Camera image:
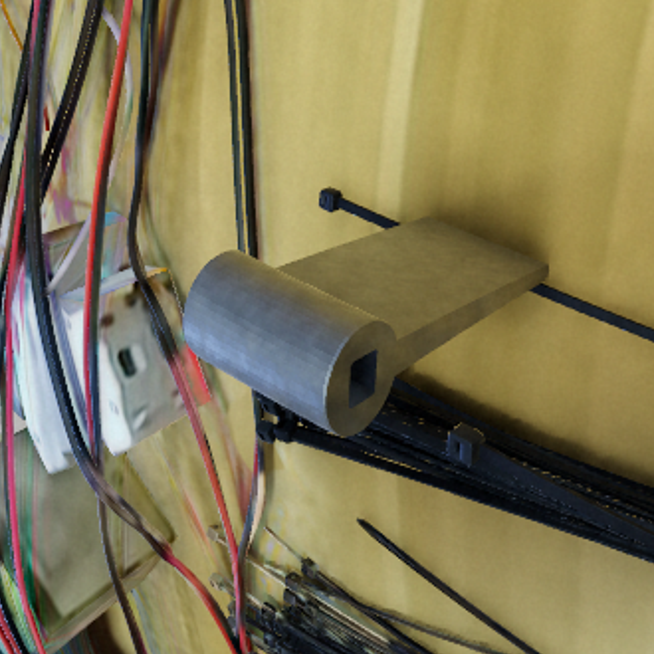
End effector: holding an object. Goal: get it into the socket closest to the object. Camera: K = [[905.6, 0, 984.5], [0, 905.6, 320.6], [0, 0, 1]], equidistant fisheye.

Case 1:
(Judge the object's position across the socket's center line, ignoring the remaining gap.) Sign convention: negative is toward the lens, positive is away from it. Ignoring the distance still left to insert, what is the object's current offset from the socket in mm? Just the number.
5.1
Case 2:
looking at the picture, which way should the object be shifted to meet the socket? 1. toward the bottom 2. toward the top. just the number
2
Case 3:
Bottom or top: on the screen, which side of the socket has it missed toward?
bottom
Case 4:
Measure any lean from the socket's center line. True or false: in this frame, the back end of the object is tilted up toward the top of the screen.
False
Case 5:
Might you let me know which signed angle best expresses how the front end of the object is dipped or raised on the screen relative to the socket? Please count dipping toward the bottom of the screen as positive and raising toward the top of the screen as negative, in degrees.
-4°
